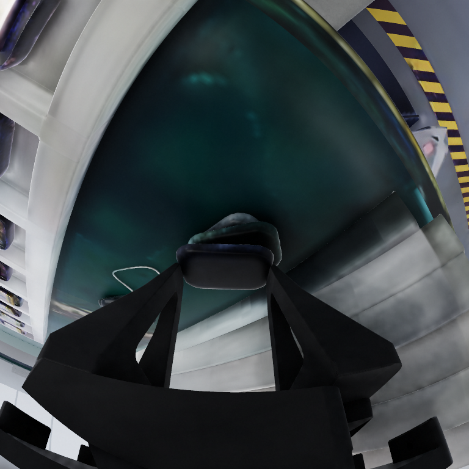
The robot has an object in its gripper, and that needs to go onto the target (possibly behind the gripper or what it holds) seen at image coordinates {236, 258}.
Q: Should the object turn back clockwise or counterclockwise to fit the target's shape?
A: counterclockwise
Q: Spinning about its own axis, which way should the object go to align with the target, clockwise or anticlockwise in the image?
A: It should go anticlockwise.
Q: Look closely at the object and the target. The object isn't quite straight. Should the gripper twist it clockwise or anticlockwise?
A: anticlockwise
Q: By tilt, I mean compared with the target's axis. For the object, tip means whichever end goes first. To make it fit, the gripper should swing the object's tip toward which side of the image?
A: Left
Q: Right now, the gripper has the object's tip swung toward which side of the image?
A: Right
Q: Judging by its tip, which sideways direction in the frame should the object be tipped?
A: Left
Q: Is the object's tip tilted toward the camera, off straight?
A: Yes.
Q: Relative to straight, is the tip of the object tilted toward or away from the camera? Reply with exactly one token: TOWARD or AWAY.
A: TOWARD
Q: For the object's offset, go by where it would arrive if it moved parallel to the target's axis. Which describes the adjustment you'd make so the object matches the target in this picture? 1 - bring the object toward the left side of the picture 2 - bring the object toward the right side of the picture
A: 2
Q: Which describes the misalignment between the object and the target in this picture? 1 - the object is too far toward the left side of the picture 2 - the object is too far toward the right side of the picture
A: 1
